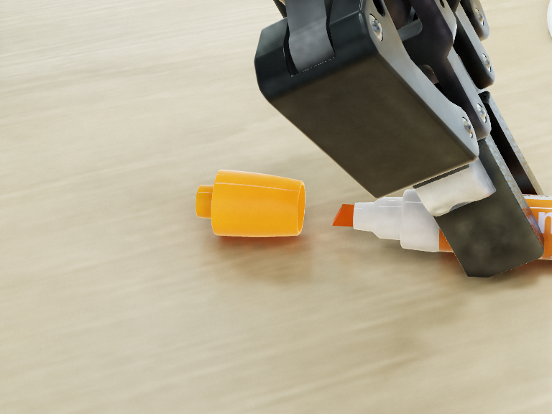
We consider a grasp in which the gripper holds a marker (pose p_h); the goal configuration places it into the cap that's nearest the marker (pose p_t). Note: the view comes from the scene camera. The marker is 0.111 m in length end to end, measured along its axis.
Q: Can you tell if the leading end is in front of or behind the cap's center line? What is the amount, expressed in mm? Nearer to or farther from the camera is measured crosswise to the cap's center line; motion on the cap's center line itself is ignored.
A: behind, 1.7 mm

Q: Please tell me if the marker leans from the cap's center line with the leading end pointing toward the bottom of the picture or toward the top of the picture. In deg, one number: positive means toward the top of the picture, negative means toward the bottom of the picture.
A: -1

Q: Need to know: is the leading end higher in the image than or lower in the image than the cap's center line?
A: lower

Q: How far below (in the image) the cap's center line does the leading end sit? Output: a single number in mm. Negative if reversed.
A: 2.0
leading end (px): (332, 217)
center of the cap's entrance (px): (300, 208)
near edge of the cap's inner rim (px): (297, 207)
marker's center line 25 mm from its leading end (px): (424, 223)
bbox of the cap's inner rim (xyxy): [297, 184, 304, 231]
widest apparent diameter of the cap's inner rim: 47 px
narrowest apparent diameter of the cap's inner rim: 7 px
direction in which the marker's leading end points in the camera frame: [-0.98, -0.06, 0.16]
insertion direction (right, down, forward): [-0.98, -0.07, 0.17]
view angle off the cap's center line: 81°
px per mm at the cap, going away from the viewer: 0.5

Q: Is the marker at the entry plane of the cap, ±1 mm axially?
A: no
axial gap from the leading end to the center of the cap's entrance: 8.7 mm
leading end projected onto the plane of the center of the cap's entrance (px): (301, 215)
